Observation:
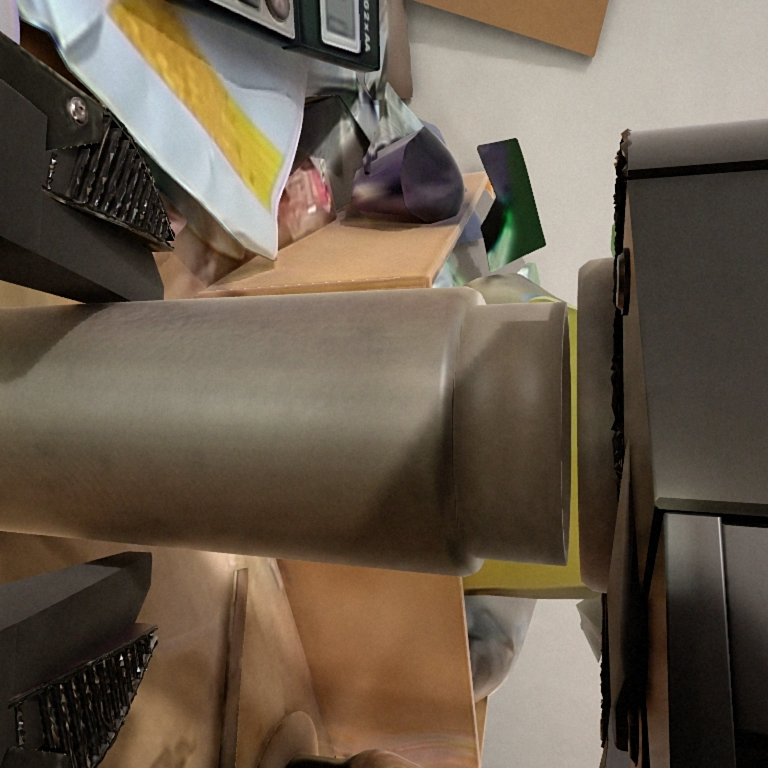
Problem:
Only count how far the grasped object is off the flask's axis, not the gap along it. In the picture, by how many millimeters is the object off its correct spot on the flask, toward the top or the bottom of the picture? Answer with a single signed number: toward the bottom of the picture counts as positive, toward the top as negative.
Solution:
-2 mm

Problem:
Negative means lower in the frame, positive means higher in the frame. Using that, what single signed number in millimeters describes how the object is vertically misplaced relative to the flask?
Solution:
+2 mm
